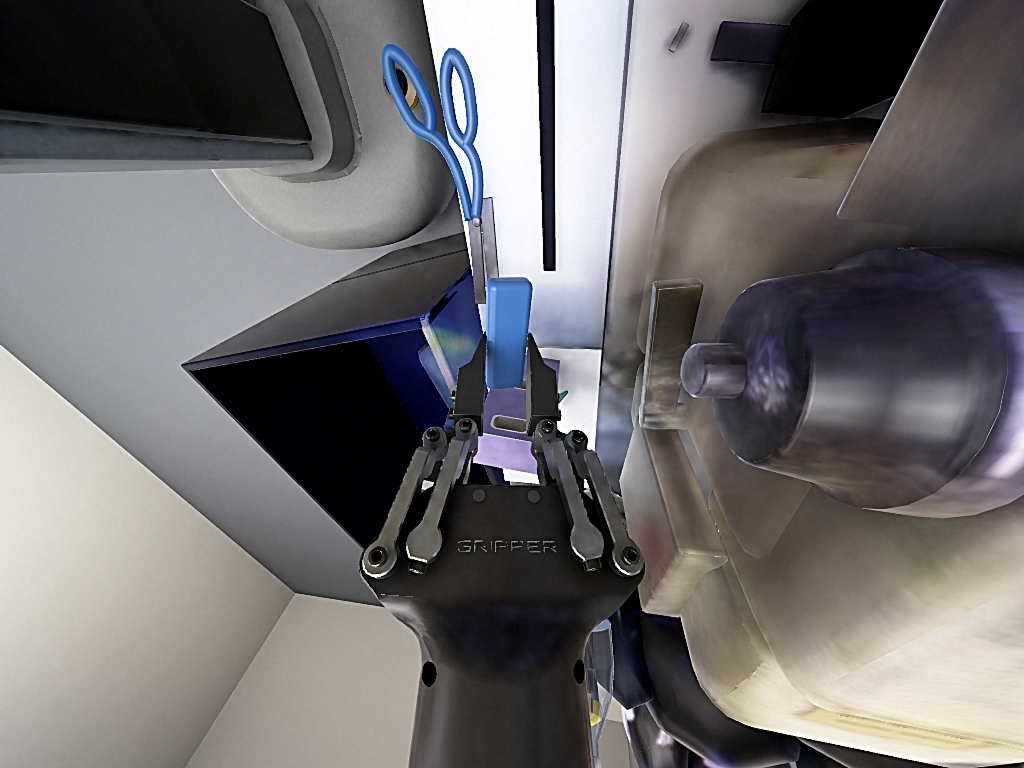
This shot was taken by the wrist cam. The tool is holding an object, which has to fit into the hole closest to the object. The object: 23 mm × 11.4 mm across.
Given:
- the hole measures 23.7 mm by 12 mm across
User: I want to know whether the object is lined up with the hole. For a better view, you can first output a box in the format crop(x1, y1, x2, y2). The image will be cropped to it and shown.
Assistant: crop(320, 210, 600, 490)
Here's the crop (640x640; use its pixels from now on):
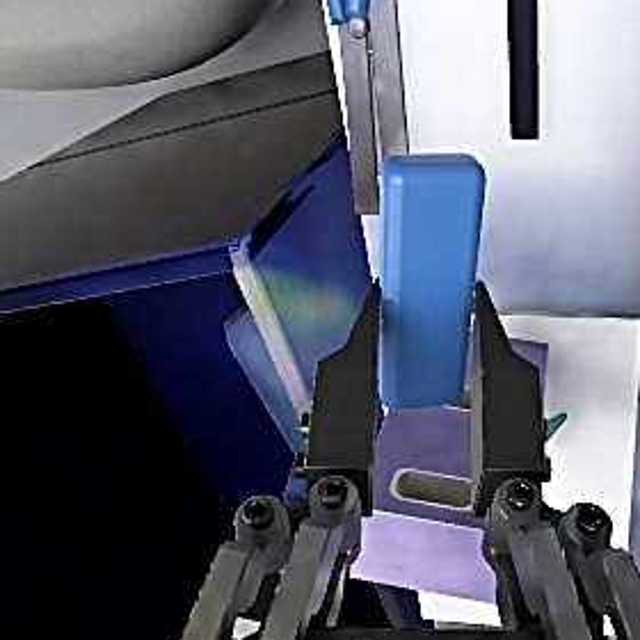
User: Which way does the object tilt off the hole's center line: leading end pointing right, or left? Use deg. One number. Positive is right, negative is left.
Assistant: 1
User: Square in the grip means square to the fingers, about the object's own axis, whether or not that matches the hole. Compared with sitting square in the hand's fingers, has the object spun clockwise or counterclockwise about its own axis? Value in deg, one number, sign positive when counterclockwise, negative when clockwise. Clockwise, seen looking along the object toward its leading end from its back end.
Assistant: 13
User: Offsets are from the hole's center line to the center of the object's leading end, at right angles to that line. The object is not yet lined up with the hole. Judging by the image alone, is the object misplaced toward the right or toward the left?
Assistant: Toward the left
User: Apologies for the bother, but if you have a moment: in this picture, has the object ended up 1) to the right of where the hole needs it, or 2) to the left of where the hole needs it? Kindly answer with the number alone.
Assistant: 2
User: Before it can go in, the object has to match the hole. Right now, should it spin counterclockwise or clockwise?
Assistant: clockwise
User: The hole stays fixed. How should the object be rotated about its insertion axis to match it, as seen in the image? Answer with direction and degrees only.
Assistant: clockwise 24 degrees
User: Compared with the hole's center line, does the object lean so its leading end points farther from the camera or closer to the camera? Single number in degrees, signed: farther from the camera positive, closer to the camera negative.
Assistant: 2
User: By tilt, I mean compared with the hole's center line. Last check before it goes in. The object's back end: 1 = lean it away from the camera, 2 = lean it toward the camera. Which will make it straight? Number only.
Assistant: 1
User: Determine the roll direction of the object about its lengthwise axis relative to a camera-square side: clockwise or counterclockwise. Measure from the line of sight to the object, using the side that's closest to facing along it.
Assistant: Counterclockwise
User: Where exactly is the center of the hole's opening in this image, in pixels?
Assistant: [435, 489]
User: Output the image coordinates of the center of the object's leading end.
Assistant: [420, 401]
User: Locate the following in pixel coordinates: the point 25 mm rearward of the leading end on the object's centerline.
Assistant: [425, 324]
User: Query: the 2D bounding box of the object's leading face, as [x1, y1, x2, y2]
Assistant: [382, 387, 459, 415]
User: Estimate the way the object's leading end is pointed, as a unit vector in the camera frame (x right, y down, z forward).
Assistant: [-0.06, 0.78, 0.63]
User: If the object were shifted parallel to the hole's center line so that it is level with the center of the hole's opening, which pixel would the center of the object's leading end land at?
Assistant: [413, 487]
